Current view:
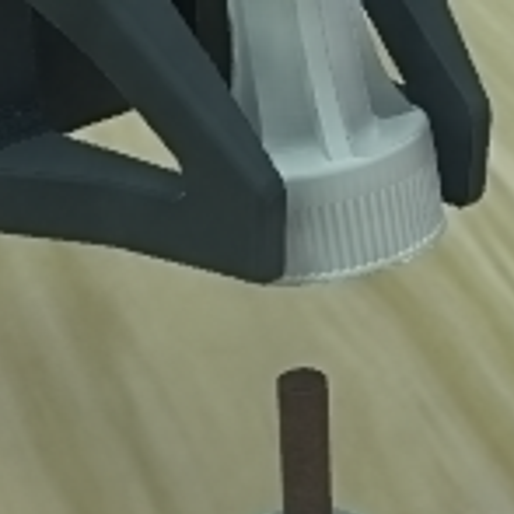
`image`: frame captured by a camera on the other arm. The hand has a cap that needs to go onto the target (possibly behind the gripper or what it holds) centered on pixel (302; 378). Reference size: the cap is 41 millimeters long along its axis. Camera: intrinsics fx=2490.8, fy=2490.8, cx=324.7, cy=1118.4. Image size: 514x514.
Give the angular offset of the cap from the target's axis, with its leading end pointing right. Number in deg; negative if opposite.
8

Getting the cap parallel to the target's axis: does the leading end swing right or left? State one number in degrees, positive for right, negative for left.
-8

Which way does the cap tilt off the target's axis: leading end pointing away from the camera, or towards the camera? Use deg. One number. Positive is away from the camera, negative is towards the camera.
-7

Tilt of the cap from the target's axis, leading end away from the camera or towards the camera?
Towards

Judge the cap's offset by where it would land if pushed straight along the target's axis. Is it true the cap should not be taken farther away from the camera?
No

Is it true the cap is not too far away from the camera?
Yes
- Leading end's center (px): [335, 243]
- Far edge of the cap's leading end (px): [335, 206]
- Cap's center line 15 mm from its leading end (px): [314, 126]
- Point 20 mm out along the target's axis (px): [296, 241]
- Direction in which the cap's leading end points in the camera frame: [0.18, 0.78, 0.60]
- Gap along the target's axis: 23 mm
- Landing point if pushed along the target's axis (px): [340, 408]
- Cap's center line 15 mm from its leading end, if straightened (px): [332, 129]
